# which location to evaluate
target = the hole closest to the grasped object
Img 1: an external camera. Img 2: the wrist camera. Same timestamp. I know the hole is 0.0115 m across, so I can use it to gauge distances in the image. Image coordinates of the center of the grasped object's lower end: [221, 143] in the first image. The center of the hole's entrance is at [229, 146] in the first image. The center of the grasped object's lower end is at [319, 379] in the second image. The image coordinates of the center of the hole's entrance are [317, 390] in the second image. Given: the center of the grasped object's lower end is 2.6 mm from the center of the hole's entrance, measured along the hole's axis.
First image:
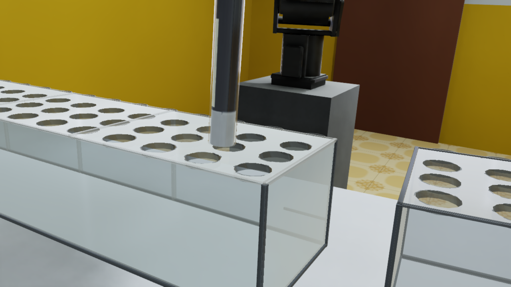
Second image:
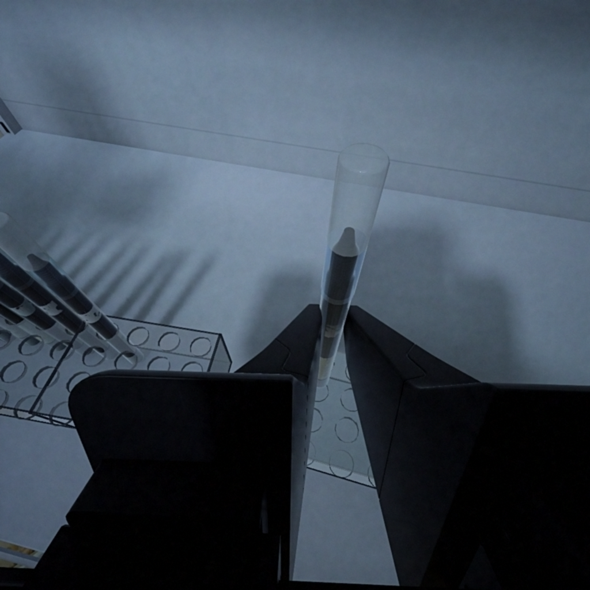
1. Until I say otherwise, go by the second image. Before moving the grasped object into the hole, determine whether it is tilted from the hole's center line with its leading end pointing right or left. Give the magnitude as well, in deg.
Right, 1°

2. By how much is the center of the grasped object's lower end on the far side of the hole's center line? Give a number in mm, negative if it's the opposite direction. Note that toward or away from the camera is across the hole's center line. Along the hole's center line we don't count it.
+4.9

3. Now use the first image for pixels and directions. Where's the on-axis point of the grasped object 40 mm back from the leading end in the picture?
[228, 22]

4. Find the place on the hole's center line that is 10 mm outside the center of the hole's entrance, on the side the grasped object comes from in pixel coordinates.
[230, 119]

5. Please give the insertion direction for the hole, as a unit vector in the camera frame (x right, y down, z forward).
[-0.06, 0.96, 0.29]

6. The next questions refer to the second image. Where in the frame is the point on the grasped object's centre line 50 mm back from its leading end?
[327, 340]

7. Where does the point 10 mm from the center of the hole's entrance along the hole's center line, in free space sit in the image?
[319, 384]

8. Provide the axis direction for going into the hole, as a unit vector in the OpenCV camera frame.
[-0.02, 0.54, 0.84]

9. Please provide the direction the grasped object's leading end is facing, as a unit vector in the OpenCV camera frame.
[0.00, 0.55, 0.84]

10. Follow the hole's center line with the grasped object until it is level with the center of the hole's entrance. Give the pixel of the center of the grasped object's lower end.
[319, 381]

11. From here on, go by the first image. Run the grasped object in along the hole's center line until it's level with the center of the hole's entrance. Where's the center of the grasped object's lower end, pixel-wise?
[221, 150]

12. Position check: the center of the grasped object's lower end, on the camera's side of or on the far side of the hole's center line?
Camera's side

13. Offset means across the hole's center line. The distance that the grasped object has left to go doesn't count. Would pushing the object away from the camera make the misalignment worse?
No
